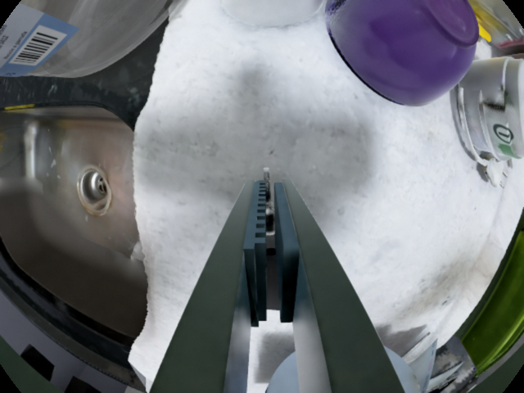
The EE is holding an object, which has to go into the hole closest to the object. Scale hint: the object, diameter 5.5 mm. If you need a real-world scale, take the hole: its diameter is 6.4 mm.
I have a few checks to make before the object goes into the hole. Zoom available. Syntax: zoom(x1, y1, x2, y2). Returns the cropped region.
zoom(180, 160, 300, 280)
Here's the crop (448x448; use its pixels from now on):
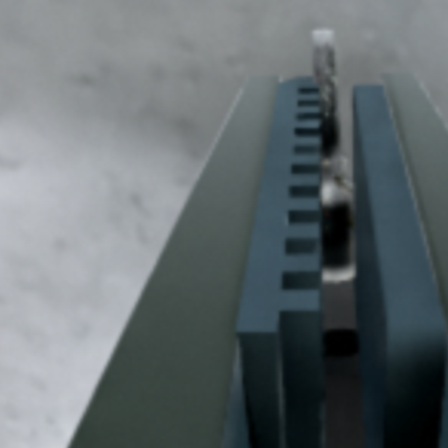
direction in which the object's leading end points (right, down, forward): [0.05, 0.95, 0.30]
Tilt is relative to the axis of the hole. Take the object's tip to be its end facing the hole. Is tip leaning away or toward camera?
away
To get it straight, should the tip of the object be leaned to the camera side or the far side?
Lean it 3° to the camera side.
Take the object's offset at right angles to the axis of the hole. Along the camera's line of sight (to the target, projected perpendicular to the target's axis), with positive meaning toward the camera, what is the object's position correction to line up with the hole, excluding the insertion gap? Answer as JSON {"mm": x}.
{"mm": 2}
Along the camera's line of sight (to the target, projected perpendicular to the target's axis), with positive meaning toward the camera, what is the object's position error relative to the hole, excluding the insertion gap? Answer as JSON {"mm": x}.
{"mm": -2}
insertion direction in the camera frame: [0.06, 0.96, 0.26]
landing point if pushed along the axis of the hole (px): (337, 334)
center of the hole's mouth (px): (339, 342)
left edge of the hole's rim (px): (309, 343)
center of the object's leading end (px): (334, 275)
